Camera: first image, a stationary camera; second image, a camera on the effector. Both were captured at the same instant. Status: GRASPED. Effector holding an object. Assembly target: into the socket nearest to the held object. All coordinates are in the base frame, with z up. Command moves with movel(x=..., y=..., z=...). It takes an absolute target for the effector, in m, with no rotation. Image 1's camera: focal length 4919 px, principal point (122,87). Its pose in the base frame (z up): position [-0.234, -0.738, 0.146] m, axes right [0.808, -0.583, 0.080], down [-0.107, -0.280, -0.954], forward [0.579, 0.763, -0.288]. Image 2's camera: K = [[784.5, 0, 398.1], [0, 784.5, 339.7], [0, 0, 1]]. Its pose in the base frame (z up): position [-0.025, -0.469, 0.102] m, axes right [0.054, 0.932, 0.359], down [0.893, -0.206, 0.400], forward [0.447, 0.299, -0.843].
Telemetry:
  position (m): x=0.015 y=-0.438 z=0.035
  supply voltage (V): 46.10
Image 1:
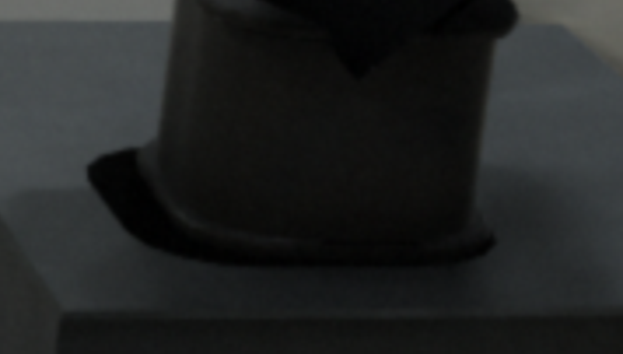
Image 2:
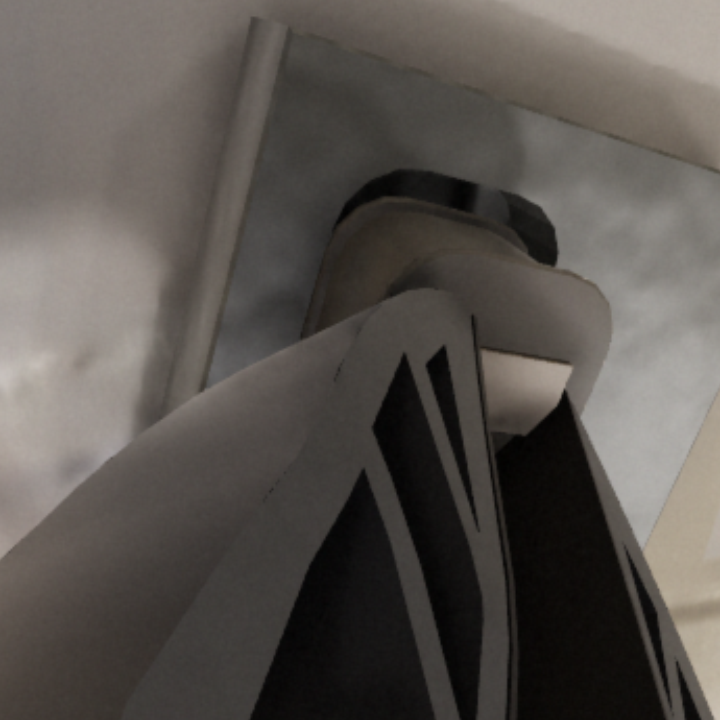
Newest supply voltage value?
46.10 V

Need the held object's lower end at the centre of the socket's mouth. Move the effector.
movel(x=0.015, y=-0.435, z=0.034)

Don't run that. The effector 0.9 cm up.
movel(x=0.015, y=-0.438, z=0.044)
